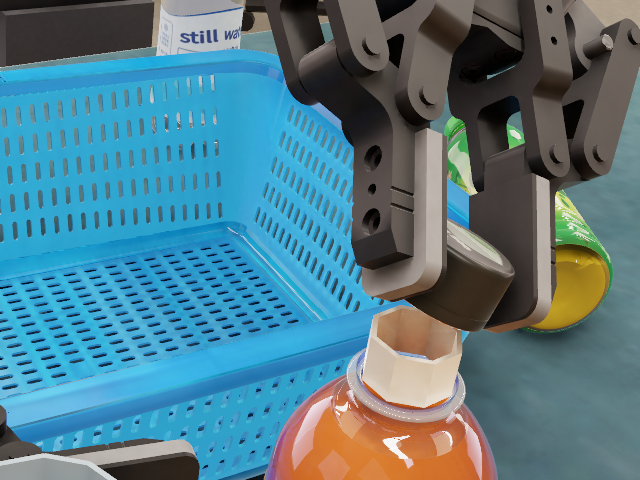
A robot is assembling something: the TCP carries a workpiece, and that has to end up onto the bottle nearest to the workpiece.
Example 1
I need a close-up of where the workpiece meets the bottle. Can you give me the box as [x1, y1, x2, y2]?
[330, 210, 530, 410]
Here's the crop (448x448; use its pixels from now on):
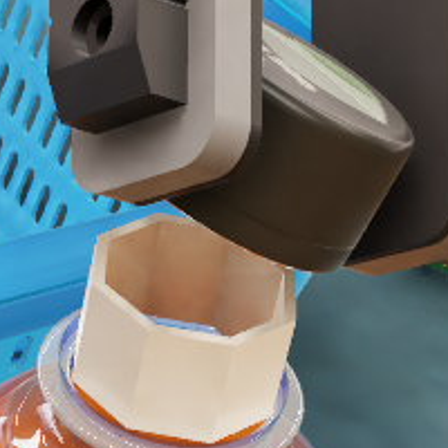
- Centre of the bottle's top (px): [196, 277]
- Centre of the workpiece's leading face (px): [222, 194]
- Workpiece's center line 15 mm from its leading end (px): [292, 82]
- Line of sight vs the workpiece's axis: 74.3°
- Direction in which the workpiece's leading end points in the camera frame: [-0.48, 0.83, 0.28]
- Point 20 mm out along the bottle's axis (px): [229, 133]
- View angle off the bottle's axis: 55.1°
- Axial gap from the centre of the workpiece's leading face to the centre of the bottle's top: 13.3 mm
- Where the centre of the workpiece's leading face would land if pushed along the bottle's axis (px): [200, 289]
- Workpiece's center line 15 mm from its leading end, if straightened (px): [248, 80]
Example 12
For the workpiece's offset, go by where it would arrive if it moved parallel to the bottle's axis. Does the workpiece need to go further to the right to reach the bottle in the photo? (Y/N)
N
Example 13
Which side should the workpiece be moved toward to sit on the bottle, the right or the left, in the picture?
left
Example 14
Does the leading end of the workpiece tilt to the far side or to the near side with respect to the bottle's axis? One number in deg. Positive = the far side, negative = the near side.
-16.4
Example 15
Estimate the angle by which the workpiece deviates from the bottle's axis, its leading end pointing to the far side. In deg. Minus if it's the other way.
-16.4
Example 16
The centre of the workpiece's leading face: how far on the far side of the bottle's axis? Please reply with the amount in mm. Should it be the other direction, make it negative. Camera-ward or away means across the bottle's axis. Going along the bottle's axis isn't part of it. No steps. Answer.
-2.1
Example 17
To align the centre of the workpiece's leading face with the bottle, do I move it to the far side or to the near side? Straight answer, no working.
Far side
